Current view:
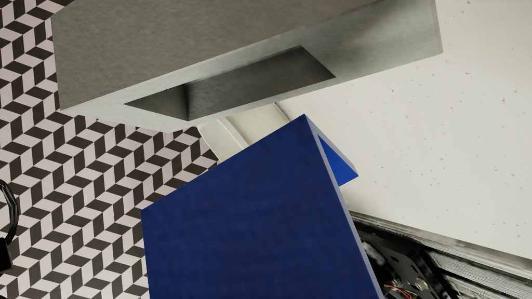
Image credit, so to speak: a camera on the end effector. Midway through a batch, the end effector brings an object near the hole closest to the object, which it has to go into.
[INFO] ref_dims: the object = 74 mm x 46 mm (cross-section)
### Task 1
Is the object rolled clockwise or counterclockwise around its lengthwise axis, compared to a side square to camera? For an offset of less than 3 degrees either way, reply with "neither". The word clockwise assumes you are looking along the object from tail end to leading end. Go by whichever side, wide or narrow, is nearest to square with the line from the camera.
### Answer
counterclockwise
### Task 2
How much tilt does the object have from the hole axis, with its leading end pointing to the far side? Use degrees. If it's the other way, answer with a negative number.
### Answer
26
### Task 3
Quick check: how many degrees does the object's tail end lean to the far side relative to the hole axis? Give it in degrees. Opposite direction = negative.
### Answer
-26
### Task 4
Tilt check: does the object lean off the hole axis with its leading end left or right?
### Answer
left
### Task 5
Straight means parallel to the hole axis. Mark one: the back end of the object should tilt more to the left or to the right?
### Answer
left
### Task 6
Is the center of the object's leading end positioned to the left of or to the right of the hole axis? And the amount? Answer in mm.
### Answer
left, 0.1 mm
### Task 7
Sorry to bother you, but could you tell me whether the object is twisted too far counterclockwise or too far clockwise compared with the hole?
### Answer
Counterclockwise
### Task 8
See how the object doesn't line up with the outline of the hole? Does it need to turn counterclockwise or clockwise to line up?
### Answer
clockwise
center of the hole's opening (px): (233, 90)
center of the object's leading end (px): (250, 186)
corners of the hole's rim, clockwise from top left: (122, 104), (300, 44), (336, 77), (188, 121)
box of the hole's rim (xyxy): [122, 44, 336, 121]
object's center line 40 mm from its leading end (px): (277, 281)
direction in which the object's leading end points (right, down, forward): [-0.25, -0.78, 0.58]
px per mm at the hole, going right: 2.4
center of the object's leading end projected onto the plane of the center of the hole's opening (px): (233, 90)
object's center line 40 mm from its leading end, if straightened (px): (268, 289)
